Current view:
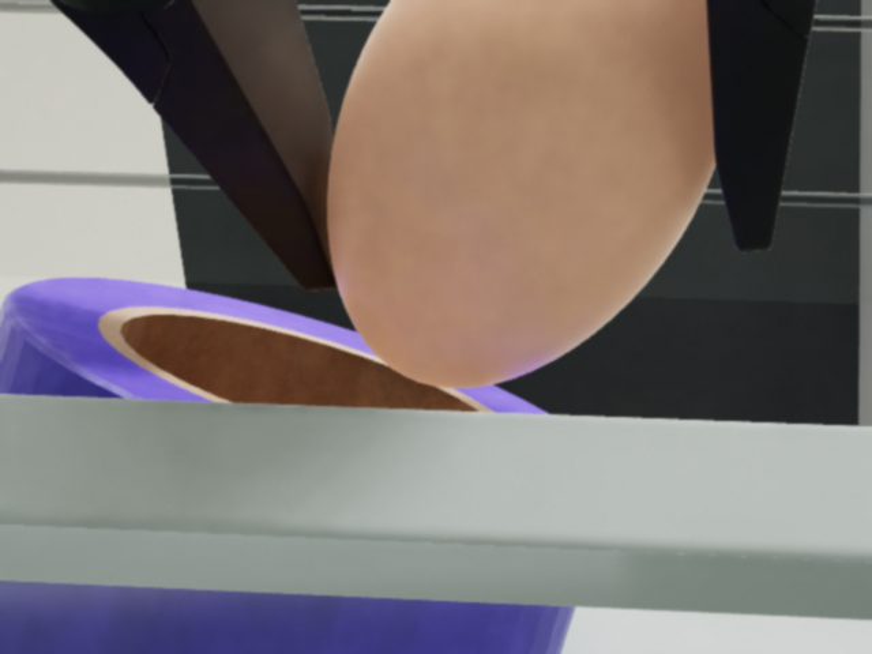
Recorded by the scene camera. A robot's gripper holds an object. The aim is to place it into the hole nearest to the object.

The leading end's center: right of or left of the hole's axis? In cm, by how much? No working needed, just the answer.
1.0 cm right
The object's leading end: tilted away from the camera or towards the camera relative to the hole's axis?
towards
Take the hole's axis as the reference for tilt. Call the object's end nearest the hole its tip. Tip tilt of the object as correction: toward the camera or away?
As correction, the tip should be tilted 8° away from the camera.
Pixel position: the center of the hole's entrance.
(312, 382)
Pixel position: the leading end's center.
(404, 375)
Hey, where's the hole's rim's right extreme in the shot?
(503, 440)
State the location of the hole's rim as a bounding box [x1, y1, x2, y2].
[121, 315, 502, 455]
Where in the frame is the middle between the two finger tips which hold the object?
(552, 245)
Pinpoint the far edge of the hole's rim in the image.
(326, 344)
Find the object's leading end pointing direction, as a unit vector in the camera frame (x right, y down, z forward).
[-0.45, 0.89, 0.05]
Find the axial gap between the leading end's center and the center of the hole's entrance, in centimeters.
0.4
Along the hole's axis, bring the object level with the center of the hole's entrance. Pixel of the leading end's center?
(395, 406)
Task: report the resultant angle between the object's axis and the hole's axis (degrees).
13
